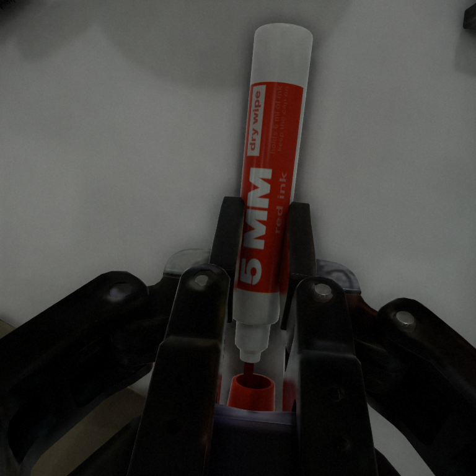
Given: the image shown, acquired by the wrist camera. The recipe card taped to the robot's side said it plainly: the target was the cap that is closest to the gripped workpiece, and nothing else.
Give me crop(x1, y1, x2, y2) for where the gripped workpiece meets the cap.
crop(180, 280, 330, 430)
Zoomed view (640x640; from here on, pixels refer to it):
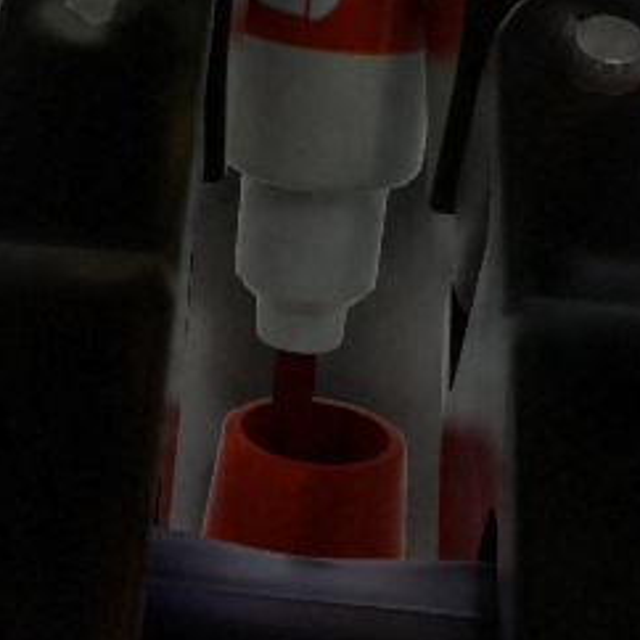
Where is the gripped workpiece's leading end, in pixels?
[291, 409]
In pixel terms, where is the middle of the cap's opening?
[315, 432]
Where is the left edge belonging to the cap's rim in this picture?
[240, 422]
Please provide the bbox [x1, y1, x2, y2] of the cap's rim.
[241, 401, 389, 464]
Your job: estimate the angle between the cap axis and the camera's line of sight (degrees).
67
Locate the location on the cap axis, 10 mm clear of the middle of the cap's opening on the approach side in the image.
[327, 311]
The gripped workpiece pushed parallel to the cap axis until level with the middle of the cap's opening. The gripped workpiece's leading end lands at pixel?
[288, 436]
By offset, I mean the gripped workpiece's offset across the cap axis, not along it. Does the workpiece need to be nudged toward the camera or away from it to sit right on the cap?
Away from it
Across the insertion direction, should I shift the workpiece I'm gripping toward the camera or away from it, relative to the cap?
I should shift it away from the camera.
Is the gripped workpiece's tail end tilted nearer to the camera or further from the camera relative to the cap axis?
nearer
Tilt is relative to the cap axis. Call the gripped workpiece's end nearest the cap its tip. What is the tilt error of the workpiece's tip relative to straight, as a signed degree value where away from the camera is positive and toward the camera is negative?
+2°
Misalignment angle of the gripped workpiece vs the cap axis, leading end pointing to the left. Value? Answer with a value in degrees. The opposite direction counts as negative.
0
